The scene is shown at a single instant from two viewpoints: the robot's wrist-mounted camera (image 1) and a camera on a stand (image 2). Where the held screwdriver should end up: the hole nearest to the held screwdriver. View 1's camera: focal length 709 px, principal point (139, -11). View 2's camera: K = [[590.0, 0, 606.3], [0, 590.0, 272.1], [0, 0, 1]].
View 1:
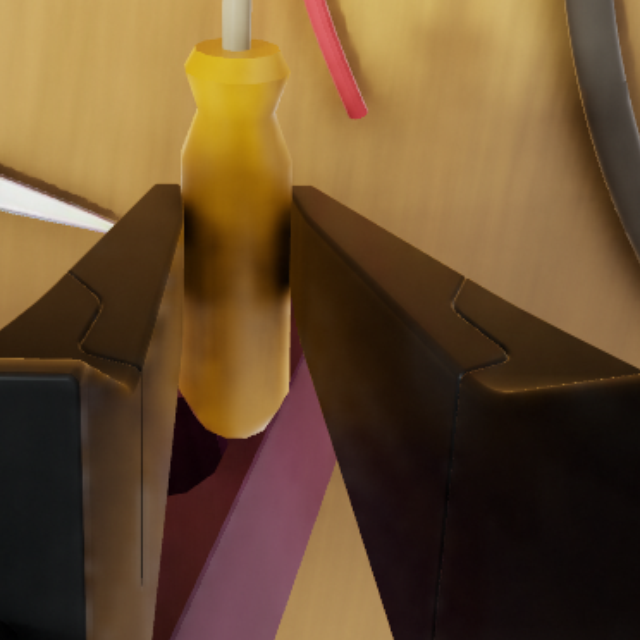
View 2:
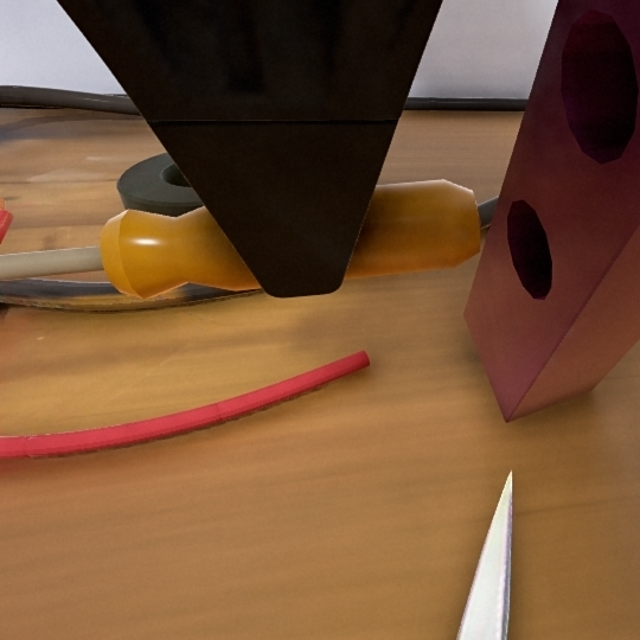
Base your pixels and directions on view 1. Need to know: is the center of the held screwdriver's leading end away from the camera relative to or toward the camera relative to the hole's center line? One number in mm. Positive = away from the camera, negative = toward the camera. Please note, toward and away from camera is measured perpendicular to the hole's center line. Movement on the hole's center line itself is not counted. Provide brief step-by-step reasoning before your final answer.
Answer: View 1: leading end at (231, 413), hole at (168, 443)
View 2: leading end at (480, 221), hole at (528, 250)
Let g be the gap along the axis, d the offset away from view 1's camera, and s the offset to the right in view 1
s ≈ 10.7 mm
In view 1 it looks 0.9 mm out along the axis: 0.75 g + 0.67 d - 0.04 s = 0.9
In view 2 it looks -7.5 mm across the axis (down is positive): 0.91 d - 0.41 s = -7.5
Solving: g = 4.8 mm, d = -3.4 mm
So: -3.4
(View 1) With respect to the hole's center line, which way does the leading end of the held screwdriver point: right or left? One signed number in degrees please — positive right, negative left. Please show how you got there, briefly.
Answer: Leading end at (231, 413)
50 mm back along its center line: (236, 102)
If it were straight, that would be at (156, 112)
The difference has a component of 78.9 px right
At about 7.01 px/mm, that's 78.9 / 7.01 = 11.3 mm
Its rear end leans asin(11.3 / 50) = 13° that way, so its leading end points left
So: -13
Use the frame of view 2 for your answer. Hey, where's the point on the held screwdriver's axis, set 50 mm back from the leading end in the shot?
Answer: (176, 250)
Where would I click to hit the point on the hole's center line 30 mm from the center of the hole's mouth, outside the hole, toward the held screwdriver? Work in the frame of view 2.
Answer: (357, 289)
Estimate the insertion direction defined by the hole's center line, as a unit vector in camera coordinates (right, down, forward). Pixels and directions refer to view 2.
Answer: [0.84, -0.23, 0.48]
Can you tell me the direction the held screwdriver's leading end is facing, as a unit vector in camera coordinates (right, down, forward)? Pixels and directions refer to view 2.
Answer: [0.94, -0.12, 0.31]
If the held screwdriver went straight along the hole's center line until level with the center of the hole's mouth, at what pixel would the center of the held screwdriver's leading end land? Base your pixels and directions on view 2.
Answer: (503, 216)
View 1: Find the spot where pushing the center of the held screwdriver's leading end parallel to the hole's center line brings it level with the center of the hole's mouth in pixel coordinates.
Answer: (238, 440)
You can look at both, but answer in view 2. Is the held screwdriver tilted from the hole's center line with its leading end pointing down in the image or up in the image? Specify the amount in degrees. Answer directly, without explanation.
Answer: down, 6°
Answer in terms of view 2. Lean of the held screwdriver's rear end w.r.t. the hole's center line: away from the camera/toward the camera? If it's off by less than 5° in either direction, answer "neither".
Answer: away
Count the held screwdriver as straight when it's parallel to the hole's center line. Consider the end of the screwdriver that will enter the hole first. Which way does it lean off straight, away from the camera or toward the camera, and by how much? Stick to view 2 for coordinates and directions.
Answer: Toward the camera, 12°
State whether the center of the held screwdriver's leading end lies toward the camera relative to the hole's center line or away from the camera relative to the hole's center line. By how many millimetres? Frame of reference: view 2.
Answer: away, 8.6 mm
